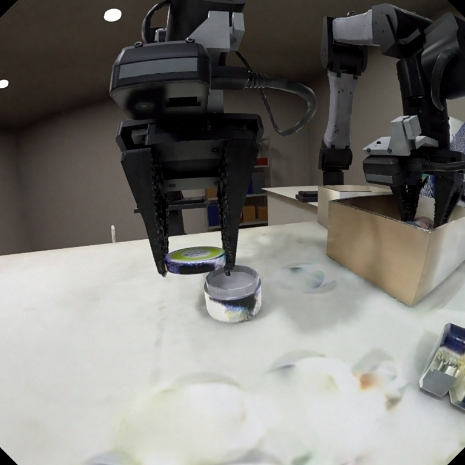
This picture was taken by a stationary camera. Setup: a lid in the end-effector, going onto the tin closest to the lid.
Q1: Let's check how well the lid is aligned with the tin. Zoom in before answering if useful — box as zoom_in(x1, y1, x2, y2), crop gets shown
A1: zoom_in(90, 150, 300, 360)
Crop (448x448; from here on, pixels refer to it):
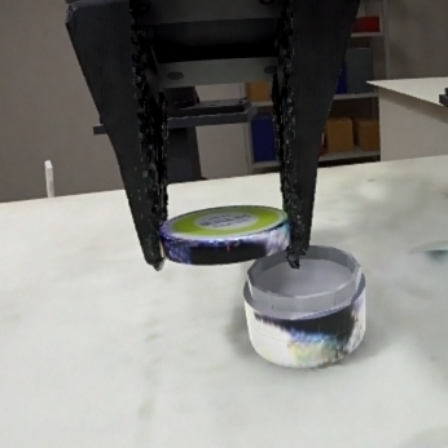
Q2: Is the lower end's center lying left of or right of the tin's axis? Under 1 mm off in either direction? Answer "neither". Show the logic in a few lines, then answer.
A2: Lower end at [226, 242], tin at [303, 268]
Gap along the axis ≈ 11.4 mm
Pushed straight on, it lands at [231, 275]
Its miss has a component of 72.3 px left
Scale that way ≈ 3.21 px/mm
Offset = 72.3 / 3.21 = 22.5 mm
Answer: left
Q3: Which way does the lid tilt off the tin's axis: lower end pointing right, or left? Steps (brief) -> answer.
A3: Lower end at [226, 242]
10 mm back along its center line: [223, 210]
If it were straight, that would be at [222, 211]
The difference has a component of 0.9 px right
At about 3.36 px/mm, that's 0.9 / 3.36 = 0.3 mm
Its top leans asin(0.3 / 10) = 2° that way, so its lower end points left
Answer: left
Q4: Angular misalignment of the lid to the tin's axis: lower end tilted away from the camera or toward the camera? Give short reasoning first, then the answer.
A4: If it were straight, the lid would be seen about 66° from end-on
It's seen about 73° from end-on
Its top leans 73 - 66 = 7° away from the camera, so its lower end points toward the camera
Answer: toward
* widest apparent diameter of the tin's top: 112 px
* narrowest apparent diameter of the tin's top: 52 px
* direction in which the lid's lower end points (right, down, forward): [0.06, 0.98, 0.17]
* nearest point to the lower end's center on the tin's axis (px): [300, 235]
